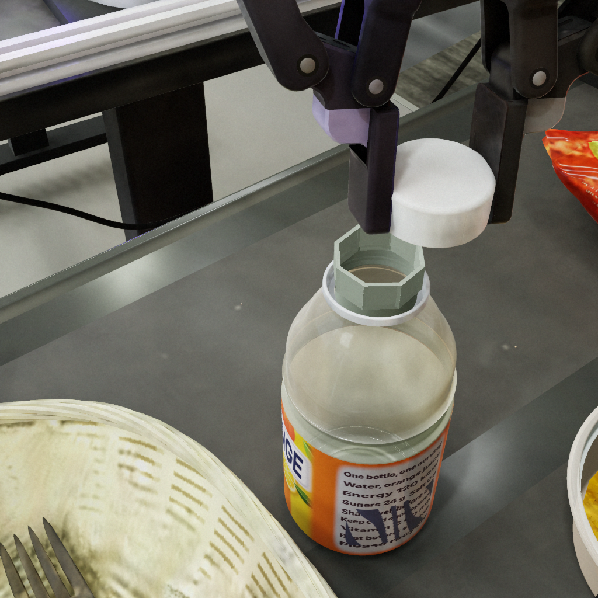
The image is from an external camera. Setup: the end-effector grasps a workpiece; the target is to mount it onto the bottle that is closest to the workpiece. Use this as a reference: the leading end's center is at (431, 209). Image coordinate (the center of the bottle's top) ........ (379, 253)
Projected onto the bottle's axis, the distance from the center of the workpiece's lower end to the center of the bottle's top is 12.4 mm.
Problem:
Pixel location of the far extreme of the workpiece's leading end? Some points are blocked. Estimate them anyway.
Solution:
(434, 173)
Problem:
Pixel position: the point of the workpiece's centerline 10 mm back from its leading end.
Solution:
(435, 183)
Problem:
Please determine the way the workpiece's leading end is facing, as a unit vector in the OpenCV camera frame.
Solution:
[-0.02, 0.68, 0.74]
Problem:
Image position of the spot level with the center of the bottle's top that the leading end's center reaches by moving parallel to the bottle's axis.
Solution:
(426, 239)
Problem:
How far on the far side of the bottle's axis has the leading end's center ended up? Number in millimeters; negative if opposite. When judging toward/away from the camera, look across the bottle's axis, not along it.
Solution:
+9
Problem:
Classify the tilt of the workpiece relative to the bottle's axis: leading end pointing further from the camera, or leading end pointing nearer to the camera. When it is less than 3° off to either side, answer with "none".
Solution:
none
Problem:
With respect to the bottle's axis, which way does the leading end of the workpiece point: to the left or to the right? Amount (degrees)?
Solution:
0°
